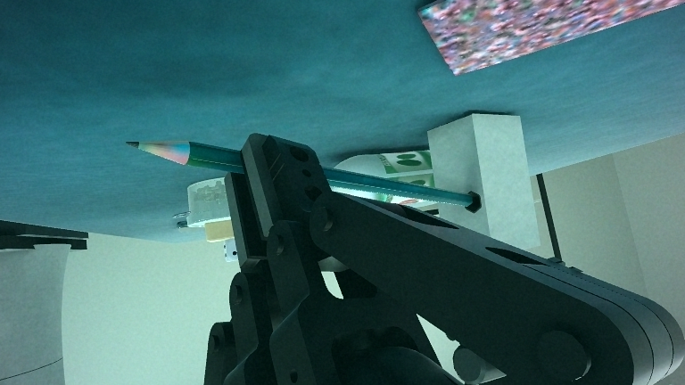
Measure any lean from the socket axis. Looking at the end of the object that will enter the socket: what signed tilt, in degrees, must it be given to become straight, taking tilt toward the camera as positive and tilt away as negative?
12°
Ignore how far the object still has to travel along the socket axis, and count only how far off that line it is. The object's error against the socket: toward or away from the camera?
Away
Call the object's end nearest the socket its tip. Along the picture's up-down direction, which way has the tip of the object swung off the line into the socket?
Downward
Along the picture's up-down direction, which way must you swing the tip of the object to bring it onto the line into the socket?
Upward
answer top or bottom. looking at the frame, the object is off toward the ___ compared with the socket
top
